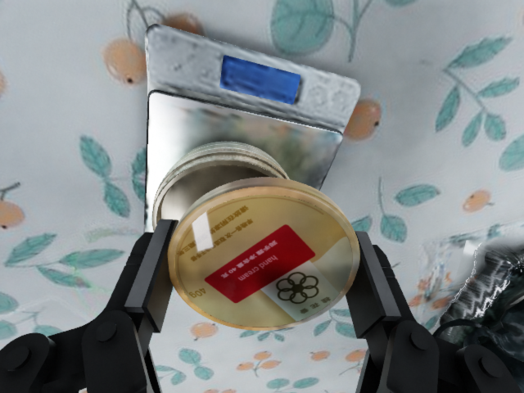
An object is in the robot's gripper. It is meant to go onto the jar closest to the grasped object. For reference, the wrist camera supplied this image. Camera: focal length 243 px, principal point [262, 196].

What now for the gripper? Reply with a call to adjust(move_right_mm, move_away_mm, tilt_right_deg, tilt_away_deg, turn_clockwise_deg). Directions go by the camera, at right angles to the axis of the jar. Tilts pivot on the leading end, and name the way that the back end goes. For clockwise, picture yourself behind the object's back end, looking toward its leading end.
adjust(-14.7, 0.4, 5, 4, 0)
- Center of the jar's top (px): [228, 227]
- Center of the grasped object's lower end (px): [263, 259]
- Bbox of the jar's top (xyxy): [151, 159, 299, 276]
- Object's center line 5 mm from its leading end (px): [264, 268]
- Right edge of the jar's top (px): [300, 221]
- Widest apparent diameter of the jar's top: 148 px
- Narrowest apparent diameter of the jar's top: 116 px
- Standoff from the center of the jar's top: 23.4 mm
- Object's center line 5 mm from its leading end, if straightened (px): [265, 268]
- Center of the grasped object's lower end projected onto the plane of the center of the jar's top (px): [258, 224]
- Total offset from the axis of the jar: 14.7 mm
